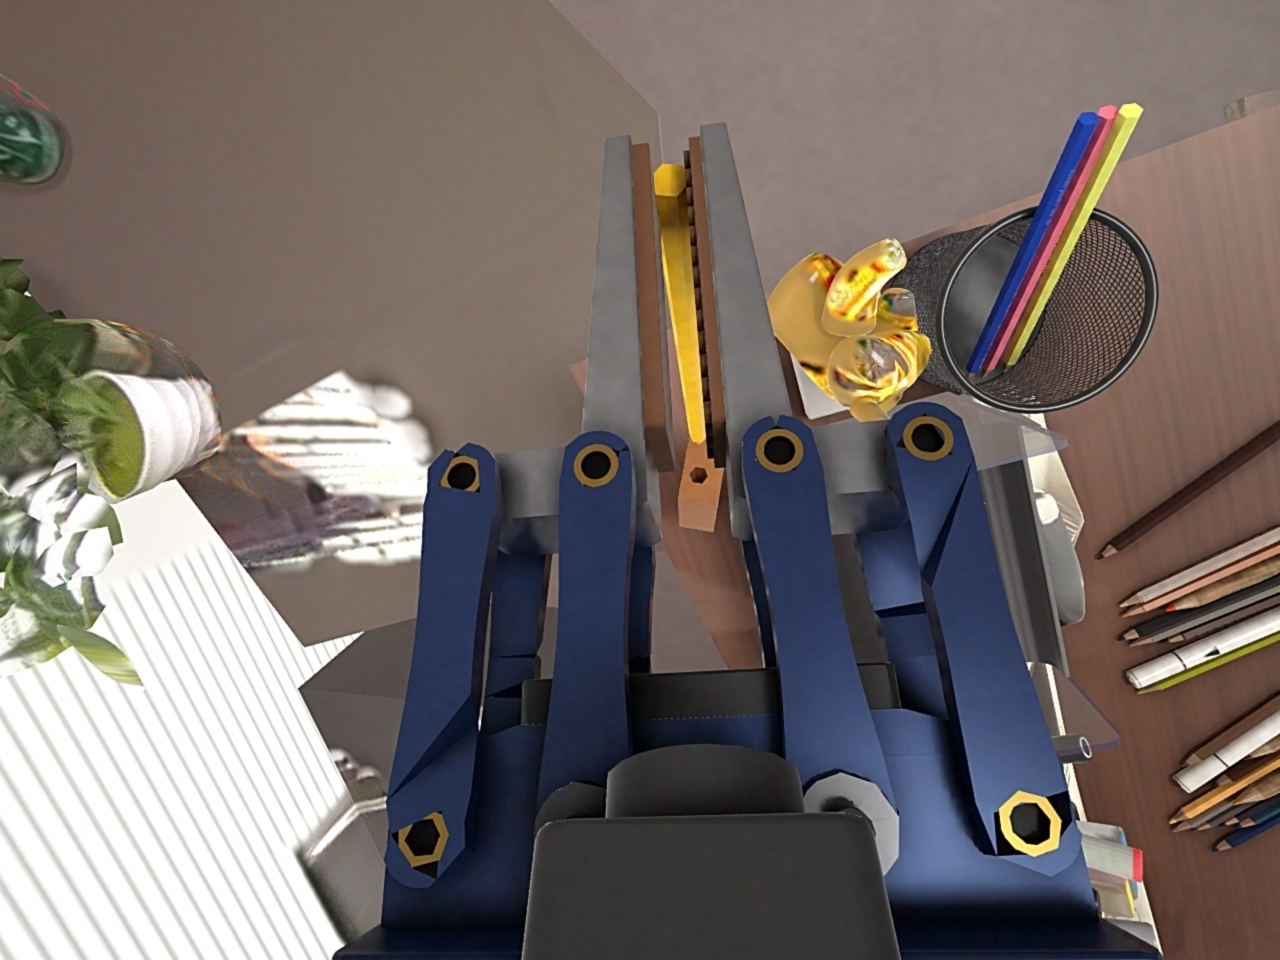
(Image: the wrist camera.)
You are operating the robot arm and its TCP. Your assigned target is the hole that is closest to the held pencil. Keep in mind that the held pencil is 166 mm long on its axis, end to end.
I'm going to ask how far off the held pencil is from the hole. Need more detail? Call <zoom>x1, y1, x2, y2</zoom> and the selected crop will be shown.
<zoom>650, 400, 760, 510</zoom>
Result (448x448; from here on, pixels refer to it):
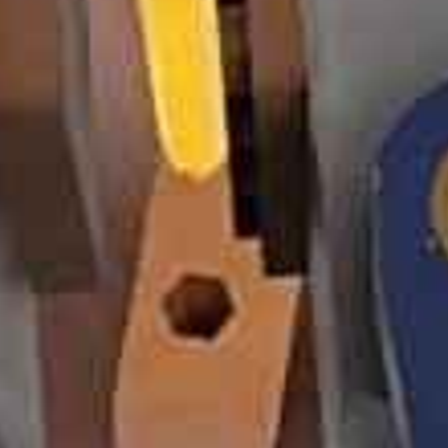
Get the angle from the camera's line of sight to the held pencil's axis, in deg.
16.7
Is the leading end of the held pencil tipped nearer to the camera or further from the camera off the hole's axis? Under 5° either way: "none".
Further
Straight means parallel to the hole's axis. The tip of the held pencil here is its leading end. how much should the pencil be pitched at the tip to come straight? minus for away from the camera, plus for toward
+6.3°
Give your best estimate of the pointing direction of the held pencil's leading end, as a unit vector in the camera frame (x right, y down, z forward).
[0.12, 0.23, 0.97]
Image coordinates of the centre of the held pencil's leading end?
(201, 175)
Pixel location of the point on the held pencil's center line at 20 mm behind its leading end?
(194, 116)
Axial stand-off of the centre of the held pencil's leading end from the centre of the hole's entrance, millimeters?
49.4 mm
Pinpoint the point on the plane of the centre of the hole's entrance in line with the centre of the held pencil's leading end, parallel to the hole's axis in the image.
(194, 332)
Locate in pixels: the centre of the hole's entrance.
(198, 306)
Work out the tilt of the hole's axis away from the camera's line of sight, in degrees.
20.0
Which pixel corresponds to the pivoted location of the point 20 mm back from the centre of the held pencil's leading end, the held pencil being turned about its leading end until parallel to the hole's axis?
(204, 95)
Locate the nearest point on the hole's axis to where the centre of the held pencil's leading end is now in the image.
(205, 145)
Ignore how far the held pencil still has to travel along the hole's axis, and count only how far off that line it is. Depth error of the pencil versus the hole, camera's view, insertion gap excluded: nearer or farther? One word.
nearer
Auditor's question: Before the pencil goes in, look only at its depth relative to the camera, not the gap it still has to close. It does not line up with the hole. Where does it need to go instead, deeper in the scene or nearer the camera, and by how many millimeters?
Deeper in the scene, 3.4 mm
